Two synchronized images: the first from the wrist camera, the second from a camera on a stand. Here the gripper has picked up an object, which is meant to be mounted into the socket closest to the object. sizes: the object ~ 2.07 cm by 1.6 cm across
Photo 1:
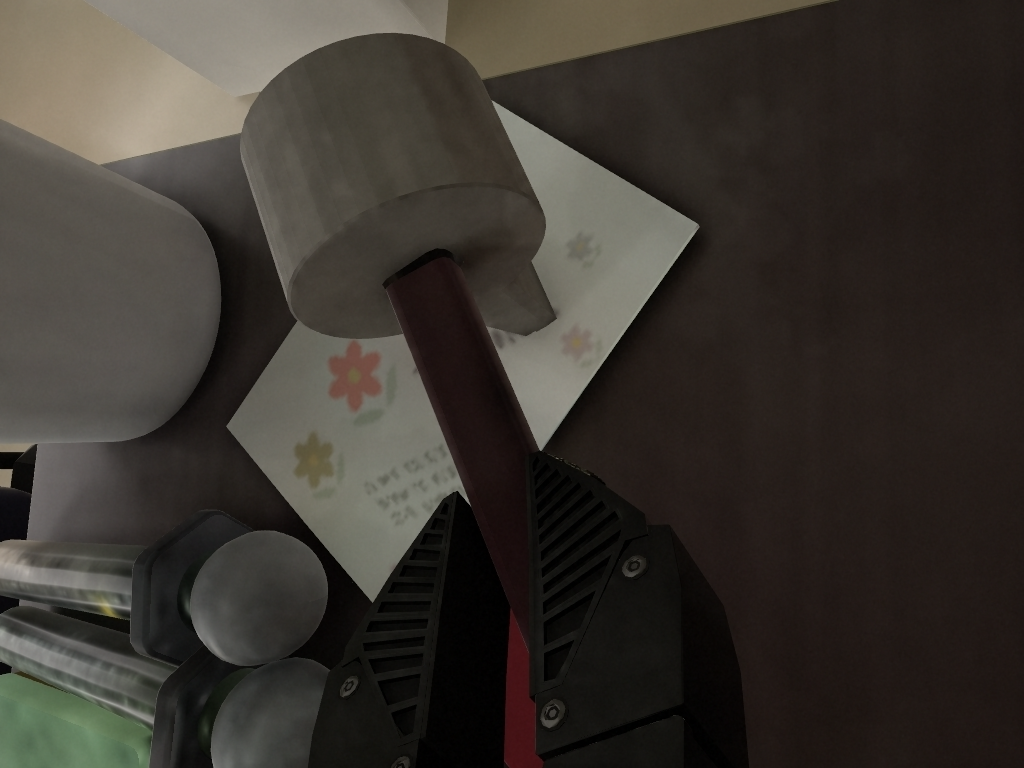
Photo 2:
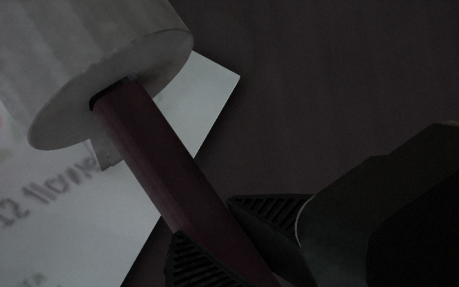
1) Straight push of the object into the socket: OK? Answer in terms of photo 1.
No. Turn the object 9° counterclockwise, as seen from its back end. Then slide it straight in.
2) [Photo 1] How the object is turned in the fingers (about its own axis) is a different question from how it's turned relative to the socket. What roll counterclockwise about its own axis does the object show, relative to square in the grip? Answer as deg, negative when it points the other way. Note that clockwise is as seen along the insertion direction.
-6
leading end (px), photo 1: (424, 280)
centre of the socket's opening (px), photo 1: (423, 273)
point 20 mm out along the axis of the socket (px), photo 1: (447, 333)
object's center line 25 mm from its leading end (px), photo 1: (455, 356)
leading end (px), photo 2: (115, 96)
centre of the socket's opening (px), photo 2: (113, 92)
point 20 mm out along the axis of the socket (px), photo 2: (140, 132)
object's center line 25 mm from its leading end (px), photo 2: (150, 147)
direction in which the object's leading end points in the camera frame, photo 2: [-0.56, -0.80, 0.21]
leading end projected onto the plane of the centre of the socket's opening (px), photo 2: (112, 92)
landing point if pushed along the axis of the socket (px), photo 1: (421, 273)
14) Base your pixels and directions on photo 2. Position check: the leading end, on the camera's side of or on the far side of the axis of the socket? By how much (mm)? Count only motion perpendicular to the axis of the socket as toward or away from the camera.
0.6 mm to the camera's side
